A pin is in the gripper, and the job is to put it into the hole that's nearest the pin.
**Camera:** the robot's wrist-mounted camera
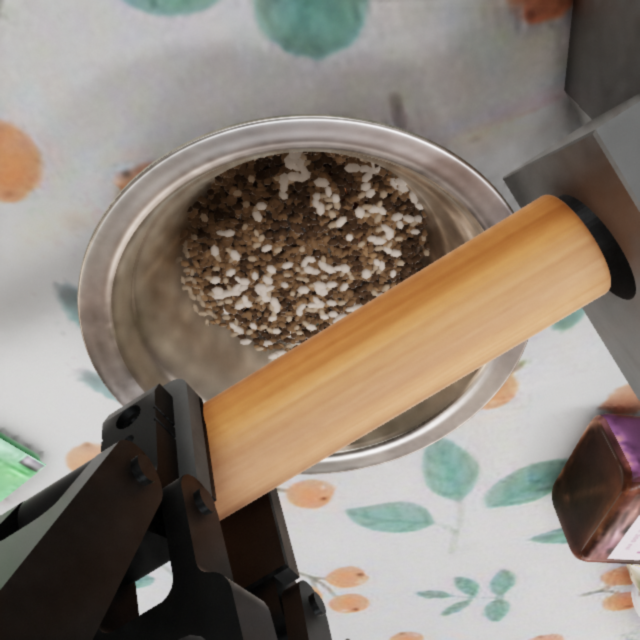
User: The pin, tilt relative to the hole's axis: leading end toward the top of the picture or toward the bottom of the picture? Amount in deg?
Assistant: 1° down
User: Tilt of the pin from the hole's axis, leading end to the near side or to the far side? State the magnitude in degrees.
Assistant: 1° to the near side
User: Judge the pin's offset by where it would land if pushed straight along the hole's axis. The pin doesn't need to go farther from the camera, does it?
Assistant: No, it doesn't.
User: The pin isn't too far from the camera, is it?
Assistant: Yes, it is.
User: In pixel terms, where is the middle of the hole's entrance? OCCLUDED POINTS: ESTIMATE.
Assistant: [594, 247]
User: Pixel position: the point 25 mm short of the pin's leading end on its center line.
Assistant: [482, 298]
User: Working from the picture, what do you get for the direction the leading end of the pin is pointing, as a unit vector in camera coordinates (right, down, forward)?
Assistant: [0.85, -0.52, -0.10]
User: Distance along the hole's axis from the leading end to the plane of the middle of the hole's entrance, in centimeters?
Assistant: 0.19 cm
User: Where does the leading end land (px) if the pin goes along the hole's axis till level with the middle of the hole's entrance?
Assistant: [584, 237]
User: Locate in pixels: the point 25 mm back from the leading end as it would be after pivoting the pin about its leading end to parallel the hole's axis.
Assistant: [484, 300]
